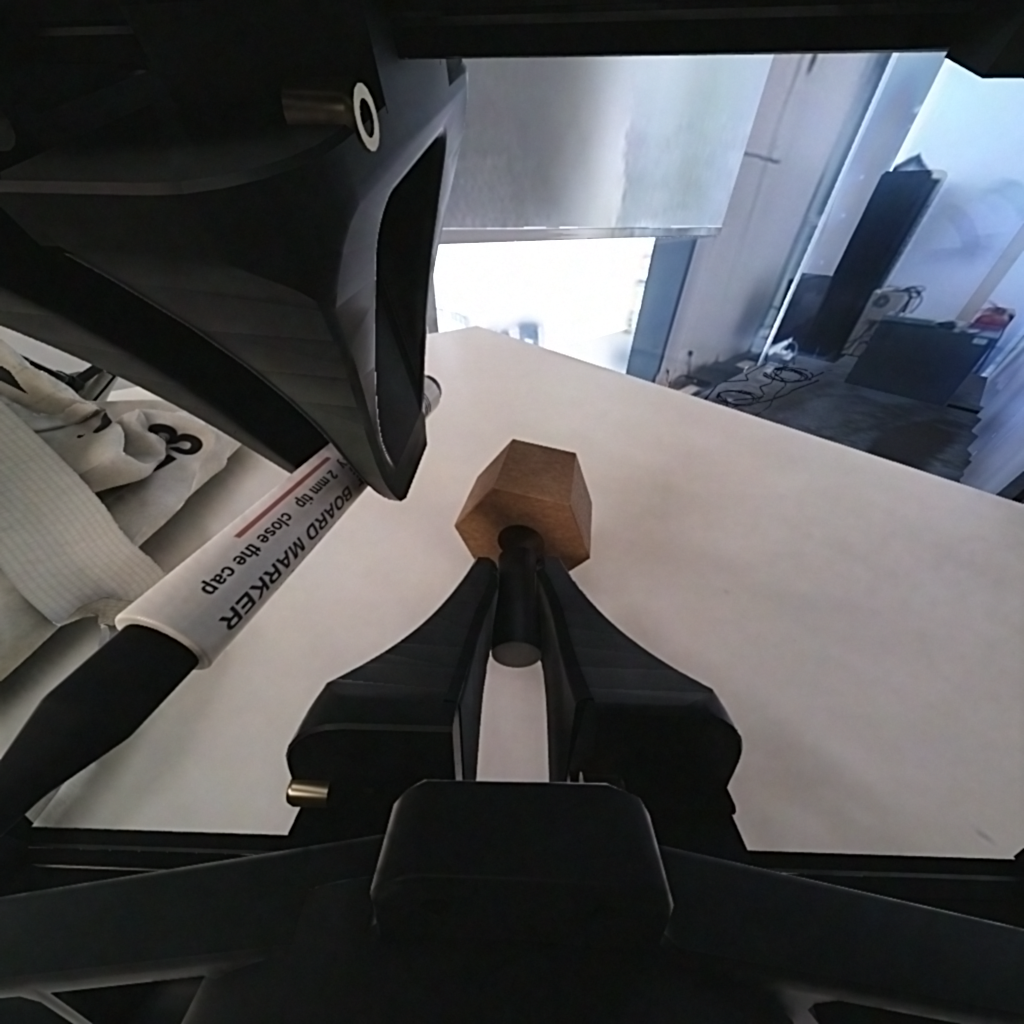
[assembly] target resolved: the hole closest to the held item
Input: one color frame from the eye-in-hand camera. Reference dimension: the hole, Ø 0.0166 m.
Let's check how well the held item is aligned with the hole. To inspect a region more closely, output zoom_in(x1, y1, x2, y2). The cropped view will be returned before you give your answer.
zoom_in(420, 470, 620, 670)
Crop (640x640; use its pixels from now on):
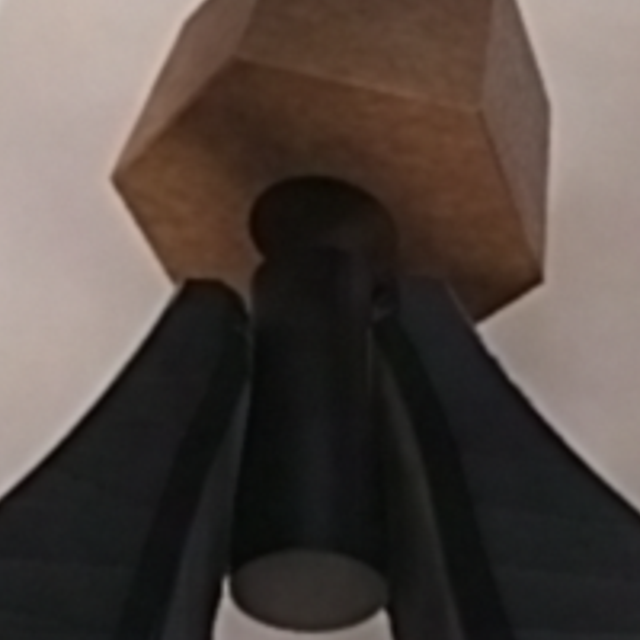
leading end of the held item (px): (315, 289)
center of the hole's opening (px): (323, 234)
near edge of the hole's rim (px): (336, 178)
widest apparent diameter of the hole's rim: 154 px
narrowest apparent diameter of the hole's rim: 109 px
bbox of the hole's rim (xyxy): [248, 175, 399, 288]
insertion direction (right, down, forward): [0.19, -0.62, 0.76]
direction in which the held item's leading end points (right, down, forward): [0.03, -0.64, 0.77]
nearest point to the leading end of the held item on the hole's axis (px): (318, 254)
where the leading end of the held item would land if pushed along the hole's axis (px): (320, 269)
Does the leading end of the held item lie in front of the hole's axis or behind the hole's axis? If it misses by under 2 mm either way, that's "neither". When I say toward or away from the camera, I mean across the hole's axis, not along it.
behind
